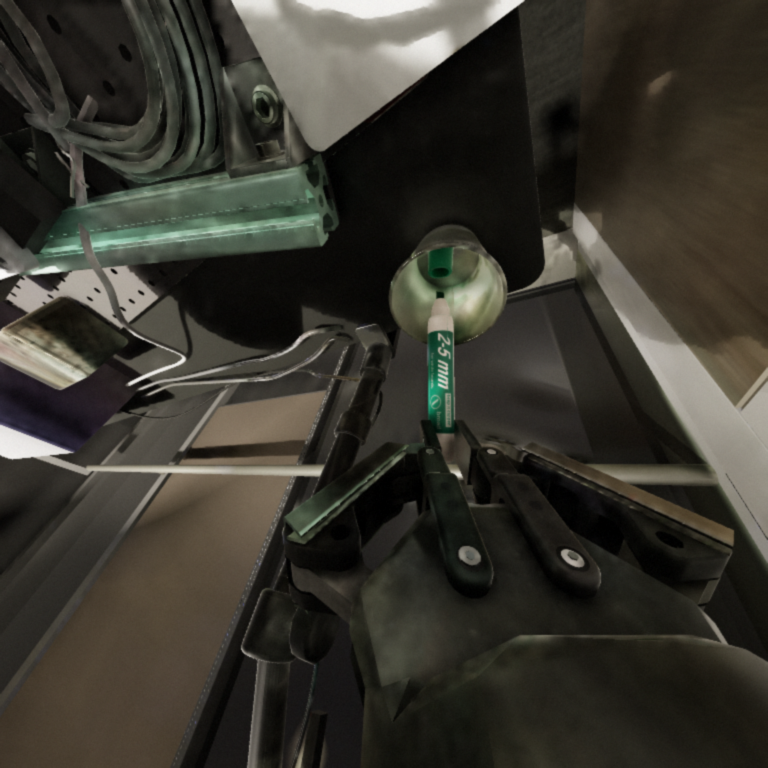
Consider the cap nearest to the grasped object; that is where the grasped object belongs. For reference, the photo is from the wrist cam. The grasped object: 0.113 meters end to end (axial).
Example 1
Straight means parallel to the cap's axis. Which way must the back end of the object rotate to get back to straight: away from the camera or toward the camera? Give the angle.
Away from the camera, 2°
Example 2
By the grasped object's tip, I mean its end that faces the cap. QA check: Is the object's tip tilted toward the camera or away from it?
The tip is tilted 2° away from the camera.
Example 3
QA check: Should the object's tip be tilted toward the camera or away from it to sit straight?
The tip should be tilted 2° toward the camera.
